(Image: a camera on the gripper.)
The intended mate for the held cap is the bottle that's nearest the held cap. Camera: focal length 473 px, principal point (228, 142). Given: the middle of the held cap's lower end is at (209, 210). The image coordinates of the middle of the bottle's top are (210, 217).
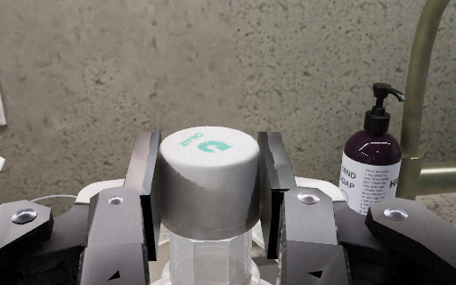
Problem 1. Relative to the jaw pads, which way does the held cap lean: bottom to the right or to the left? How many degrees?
0 degrees
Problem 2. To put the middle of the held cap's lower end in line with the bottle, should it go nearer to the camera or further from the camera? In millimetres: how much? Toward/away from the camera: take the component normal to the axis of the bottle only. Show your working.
Bottom at (209, 210), bottle at (210, 217)
Gap along the axis ≈ 1.1 mm
Pushed straight on, it lands at (209, 213)
Its miss has a component of 4.3 px further from the camera
Scale that way ≈ 1.73 px/mm
Offset = 4.3 / 1.73 = 2.5 mm
Final answer: Nearer, 2.5 mm
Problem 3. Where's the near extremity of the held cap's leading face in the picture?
(209, 241)
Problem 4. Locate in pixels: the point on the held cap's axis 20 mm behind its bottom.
(209, 153)
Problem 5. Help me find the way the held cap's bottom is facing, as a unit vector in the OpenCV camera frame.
[-0.01, 0.91, 0.42]
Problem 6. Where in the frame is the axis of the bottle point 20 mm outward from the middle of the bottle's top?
(210, 160)
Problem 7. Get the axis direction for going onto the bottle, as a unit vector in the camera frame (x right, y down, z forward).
[-0.01, 0.91, 0.40]
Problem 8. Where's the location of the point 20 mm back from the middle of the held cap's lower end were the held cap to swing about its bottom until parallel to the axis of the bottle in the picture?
(209, 153)
